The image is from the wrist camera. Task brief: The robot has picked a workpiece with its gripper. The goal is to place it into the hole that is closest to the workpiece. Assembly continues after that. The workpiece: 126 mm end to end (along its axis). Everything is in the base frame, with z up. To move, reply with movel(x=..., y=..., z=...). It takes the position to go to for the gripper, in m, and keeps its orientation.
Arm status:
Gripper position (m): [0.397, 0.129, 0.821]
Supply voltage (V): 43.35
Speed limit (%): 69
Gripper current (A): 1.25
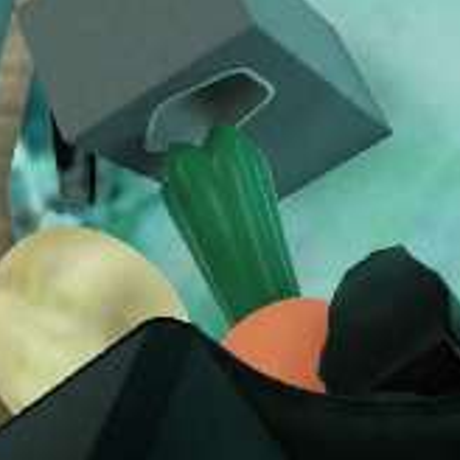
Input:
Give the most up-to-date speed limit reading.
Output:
69%
